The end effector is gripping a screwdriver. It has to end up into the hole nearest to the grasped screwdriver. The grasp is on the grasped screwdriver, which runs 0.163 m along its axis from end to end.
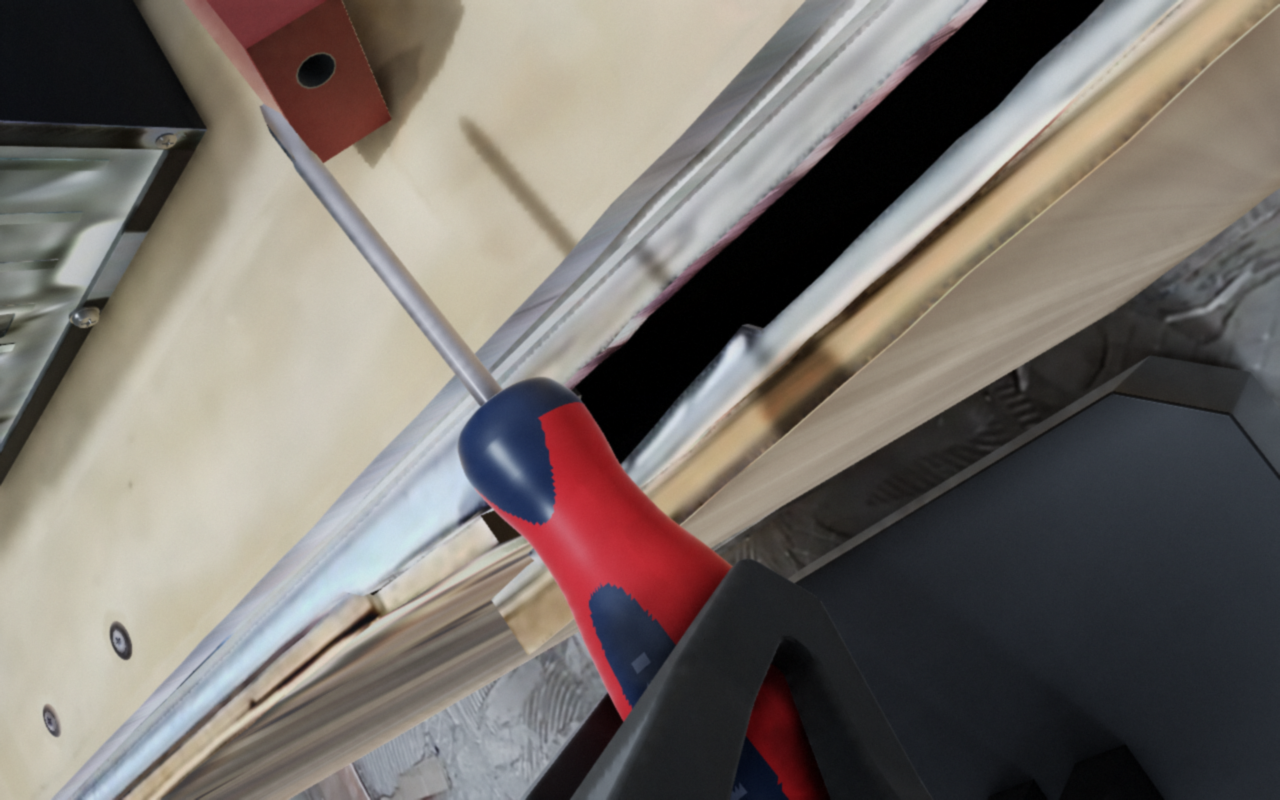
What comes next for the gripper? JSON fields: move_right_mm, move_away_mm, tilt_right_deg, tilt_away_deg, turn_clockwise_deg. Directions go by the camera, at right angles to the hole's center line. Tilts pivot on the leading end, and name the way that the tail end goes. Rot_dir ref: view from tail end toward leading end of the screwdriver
{"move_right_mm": 12.1, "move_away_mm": 12.4, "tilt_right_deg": 0, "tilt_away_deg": -1, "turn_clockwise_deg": 0}

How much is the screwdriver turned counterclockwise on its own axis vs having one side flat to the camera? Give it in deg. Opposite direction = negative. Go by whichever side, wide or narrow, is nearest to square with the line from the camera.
-10.3

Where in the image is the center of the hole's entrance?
(316, 70)

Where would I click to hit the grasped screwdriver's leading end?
(261, 106)

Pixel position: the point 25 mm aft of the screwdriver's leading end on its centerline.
(338, 202)

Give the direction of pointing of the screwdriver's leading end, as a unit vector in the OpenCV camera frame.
[-0.62, -0.74, 0.25]

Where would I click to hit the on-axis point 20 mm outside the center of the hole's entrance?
(372, 139)

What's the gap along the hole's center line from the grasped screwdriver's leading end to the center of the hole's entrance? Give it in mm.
10 mm

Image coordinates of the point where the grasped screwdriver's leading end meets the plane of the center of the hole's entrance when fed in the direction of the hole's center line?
(234, 71)

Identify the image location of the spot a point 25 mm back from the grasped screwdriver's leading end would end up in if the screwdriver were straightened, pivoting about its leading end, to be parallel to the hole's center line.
(336, 202)

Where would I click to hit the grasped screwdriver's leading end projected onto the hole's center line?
(343, 103)

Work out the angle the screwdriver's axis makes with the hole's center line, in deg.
0.9
